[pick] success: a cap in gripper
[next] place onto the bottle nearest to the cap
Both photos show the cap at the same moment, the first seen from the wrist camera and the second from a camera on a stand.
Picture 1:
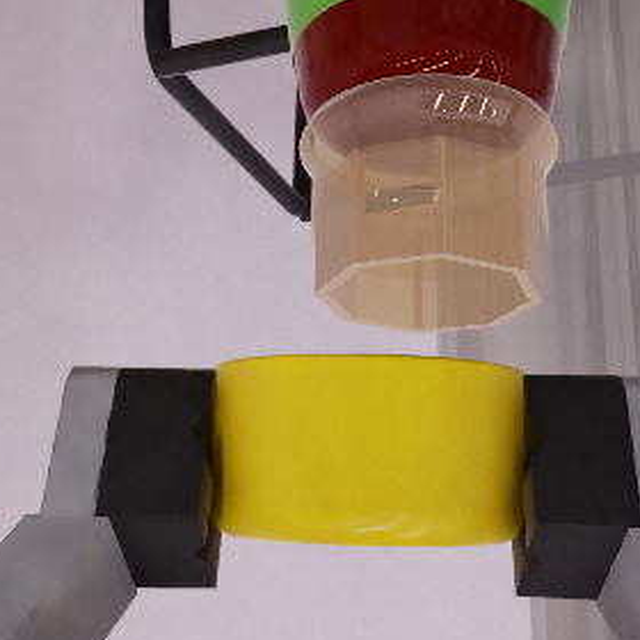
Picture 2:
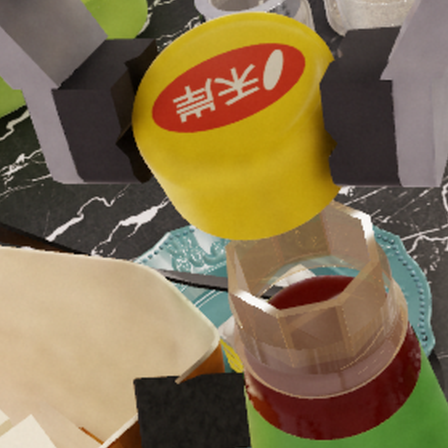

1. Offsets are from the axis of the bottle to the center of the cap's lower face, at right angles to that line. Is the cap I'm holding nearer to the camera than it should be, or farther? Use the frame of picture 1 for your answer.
It's nearer than it should be.
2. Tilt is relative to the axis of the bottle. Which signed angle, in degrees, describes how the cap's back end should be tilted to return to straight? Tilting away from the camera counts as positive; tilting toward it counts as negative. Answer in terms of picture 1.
-12°
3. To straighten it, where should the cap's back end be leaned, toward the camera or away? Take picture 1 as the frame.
It should be leaned toward the camera.
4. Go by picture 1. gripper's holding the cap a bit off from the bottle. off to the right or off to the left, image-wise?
to the left
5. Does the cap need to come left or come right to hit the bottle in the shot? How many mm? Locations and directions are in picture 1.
Right, 6.3 mm
